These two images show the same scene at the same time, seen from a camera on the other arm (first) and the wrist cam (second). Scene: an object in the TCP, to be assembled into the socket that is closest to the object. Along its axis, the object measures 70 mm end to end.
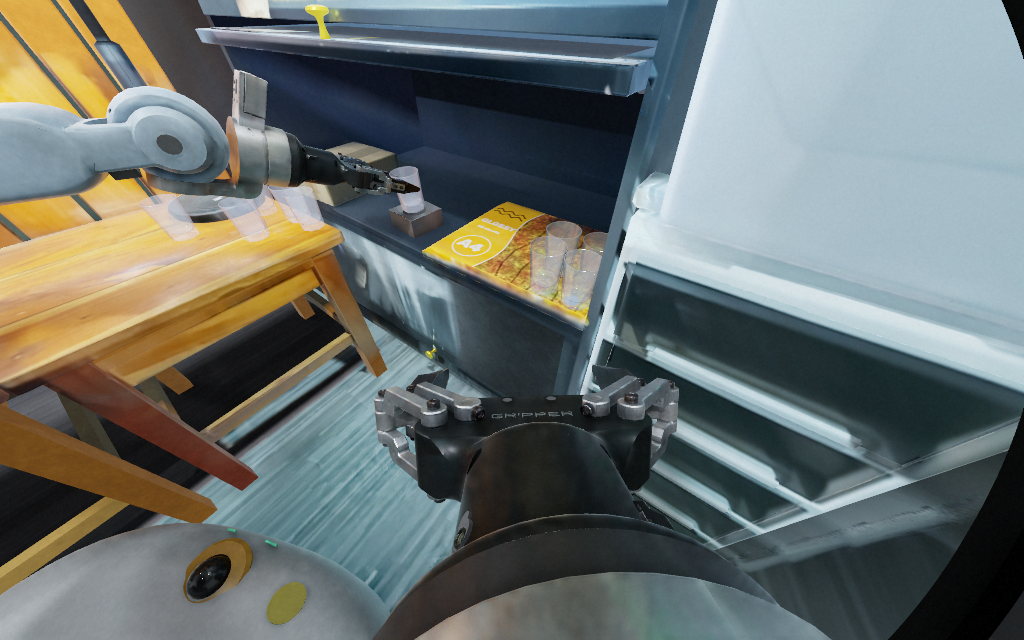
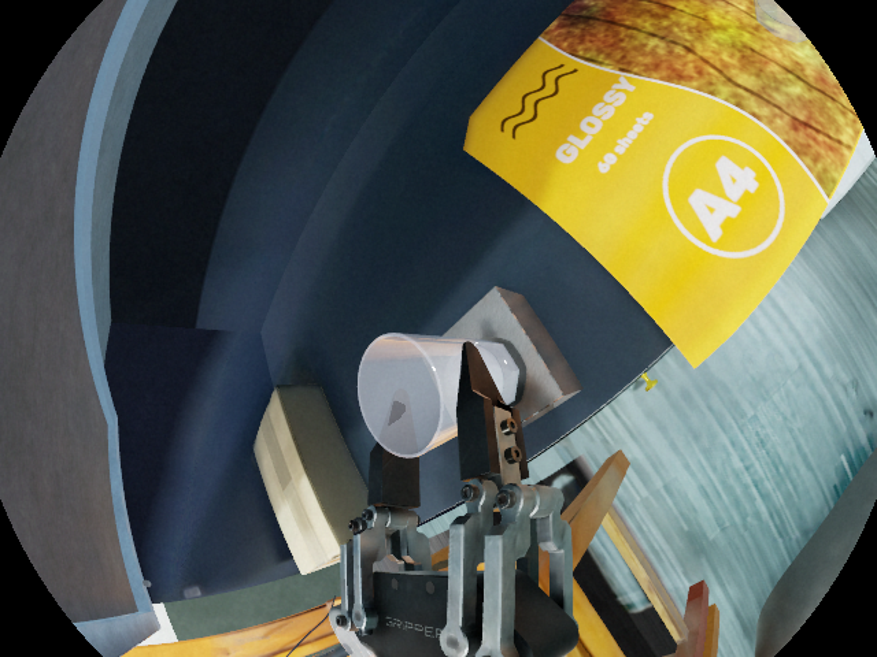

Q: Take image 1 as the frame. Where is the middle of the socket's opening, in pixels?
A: (414, 210)
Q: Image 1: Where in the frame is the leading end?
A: (414, 208)
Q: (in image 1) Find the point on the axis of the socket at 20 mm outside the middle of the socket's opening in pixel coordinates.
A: (412, 200)
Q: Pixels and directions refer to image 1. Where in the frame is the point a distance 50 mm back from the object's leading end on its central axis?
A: (406, 182)
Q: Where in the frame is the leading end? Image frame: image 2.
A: (487, 376)
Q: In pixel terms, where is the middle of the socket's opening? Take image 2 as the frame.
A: (490, 376)
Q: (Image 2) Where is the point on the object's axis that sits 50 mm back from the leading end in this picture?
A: (427, 390)
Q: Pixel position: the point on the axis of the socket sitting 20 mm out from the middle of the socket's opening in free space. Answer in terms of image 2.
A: (470, 378)
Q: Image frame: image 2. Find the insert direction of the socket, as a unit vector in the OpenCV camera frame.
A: [0.66, 0.06, 0.74]
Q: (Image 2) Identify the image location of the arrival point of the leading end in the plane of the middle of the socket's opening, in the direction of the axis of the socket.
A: (491, 375)
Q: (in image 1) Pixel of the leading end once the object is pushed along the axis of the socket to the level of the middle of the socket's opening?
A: (414, 210)
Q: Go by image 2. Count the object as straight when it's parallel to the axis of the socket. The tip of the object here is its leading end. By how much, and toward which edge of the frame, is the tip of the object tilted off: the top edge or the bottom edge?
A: 4.2° toward the top edge
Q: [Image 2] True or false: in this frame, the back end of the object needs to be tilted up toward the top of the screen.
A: True
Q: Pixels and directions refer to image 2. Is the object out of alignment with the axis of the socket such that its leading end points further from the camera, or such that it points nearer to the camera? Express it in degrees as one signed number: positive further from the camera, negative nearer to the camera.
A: +0.5
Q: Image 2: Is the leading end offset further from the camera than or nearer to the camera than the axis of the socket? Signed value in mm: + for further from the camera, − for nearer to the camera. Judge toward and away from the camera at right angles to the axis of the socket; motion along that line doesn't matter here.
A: 0
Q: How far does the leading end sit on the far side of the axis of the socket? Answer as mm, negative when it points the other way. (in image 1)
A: 0
